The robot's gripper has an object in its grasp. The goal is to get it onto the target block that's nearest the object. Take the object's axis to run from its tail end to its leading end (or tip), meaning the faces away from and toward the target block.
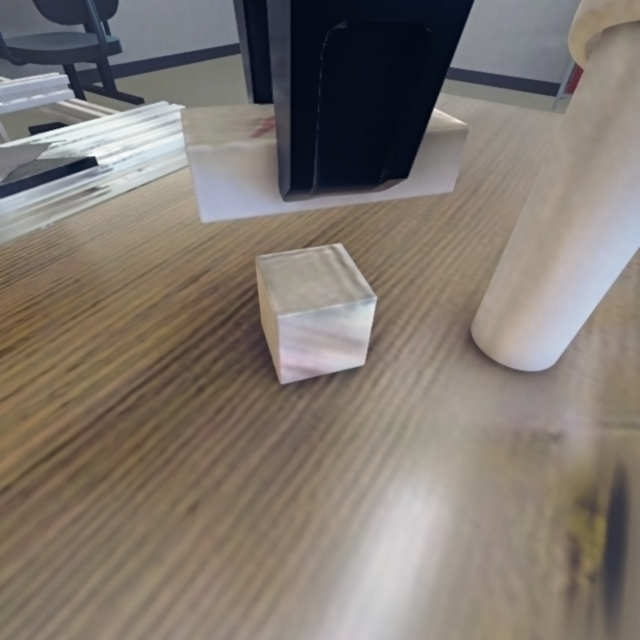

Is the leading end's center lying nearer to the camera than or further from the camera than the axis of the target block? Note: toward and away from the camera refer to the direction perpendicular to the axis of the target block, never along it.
further
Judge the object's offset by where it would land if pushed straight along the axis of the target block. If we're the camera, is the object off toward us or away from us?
away from us
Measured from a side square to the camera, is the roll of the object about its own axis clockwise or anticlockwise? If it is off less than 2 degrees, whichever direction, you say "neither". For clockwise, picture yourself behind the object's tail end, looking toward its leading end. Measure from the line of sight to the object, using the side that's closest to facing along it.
anticlockwise
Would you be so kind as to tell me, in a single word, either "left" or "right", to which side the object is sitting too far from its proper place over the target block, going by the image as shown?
right
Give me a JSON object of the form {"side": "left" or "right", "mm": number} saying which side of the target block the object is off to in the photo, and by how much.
{"side": "right", "mm": 1.0}
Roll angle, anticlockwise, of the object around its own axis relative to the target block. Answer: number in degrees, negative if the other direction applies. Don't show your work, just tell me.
-0.5
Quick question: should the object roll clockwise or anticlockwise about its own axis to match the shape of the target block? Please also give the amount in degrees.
0.5 degrees anticlockwise
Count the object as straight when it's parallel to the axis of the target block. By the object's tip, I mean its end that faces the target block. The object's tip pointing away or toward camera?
toward
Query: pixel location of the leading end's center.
(318, 182)
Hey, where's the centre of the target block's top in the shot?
(312, 274)
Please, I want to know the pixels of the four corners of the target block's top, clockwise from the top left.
(253, 254), (342, 241), (378, 297), (274, 317)
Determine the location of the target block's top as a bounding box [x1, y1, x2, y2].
[253, 241, 378, 317]
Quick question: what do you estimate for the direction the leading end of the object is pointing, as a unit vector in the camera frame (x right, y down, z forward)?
[-0.02, 0.74, 0.68]
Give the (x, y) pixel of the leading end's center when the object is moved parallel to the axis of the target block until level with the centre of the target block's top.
(316, 264)
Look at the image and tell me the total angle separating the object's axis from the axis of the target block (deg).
1.6
